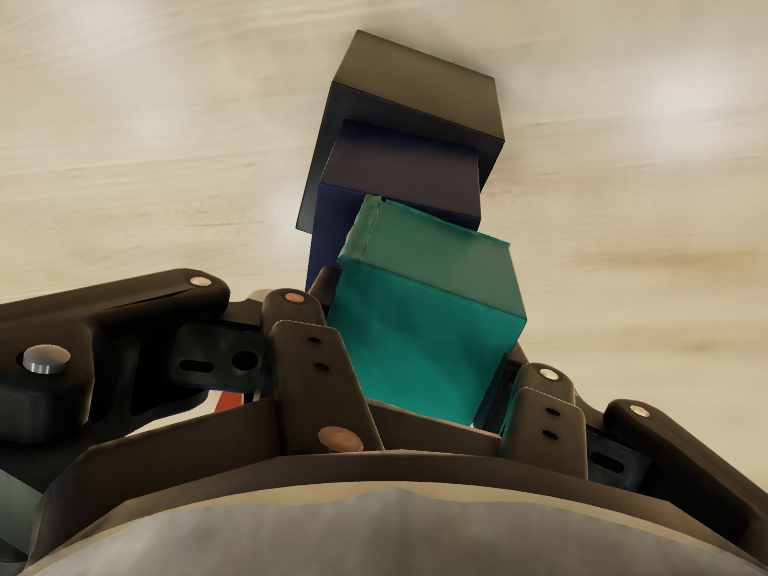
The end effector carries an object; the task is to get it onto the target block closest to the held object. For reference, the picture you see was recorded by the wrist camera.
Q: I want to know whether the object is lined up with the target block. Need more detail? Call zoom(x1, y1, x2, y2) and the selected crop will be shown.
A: zoom(210, 80, 640, 510)
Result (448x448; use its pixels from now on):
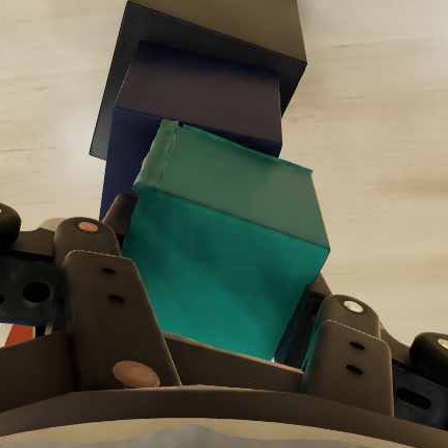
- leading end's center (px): [212, 209]
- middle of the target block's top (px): [182, 194]
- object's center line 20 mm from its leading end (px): [208, 241]
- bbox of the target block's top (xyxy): [95, 106, 284, 266]
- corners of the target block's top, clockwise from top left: [112, 106], [284, 144], [241, 266], [95, 236]
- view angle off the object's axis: 26°
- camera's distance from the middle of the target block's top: 18.2 cm
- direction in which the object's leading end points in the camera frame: [0.09, -0.45, 0.89]
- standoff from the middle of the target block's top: 5.3 mm
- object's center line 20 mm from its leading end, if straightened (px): [207, 253]
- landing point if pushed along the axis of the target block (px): [213, 198]
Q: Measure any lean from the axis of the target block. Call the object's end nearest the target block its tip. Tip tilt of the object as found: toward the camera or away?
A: As found, the tip is tilted 12° away from the camera.
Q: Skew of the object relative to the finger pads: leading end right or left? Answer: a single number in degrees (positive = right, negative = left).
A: 0
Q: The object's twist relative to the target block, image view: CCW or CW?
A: CW
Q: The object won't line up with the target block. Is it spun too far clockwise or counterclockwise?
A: It's spun 7° too far clockwise.
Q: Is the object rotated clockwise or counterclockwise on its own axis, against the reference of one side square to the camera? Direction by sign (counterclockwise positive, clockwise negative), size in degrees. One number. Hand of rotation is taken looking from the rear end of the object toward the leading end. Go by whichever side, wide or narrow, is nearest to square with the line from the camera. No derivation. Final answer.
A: -14
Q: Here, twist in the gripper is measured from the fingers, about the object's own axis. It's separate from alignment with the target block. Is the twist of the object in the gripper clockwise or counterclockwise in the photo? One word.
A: clockwise
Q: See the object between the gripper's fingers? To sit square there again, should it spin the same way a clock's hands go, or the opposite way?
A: It should spin the opposite way to a clock's hands, by 3°.
